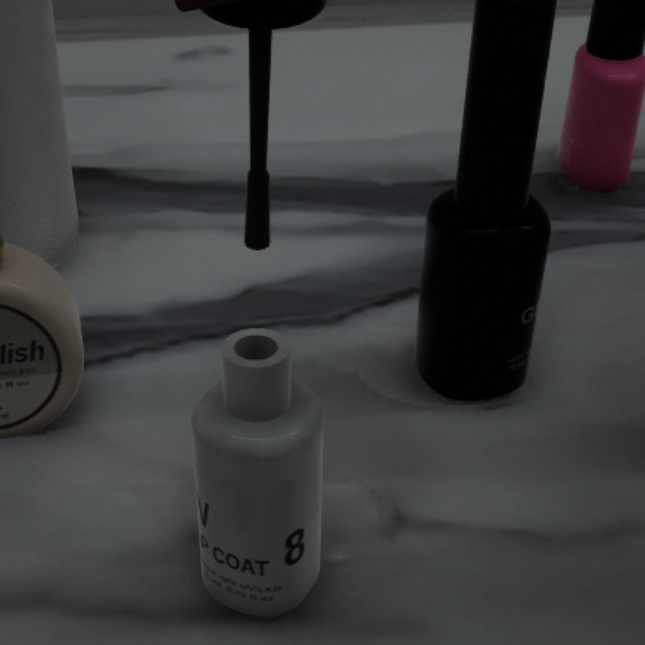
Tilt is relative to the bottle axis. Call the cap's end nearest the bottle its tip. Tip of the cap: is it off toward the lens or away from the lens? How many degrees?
Away from the lens, 7°
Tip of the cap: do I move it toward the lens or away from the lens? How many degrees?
Toward the lens, 7°
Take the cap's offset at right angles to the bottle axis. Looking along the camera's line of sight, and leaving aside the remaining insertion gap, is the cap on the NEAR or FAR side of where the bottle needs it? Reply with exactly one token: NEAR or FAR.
FAR
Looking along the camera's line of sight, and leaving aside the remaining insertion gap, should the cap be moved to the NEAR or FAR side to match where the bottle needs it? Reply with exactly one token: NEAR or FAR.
NEAR
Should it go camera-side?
Yes.
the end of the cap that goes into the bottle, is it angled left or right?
left
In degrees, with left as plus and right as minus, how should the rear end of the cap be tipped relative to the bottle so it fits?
+2°
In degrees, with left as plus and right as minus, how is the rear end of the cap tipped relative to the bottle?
-2°
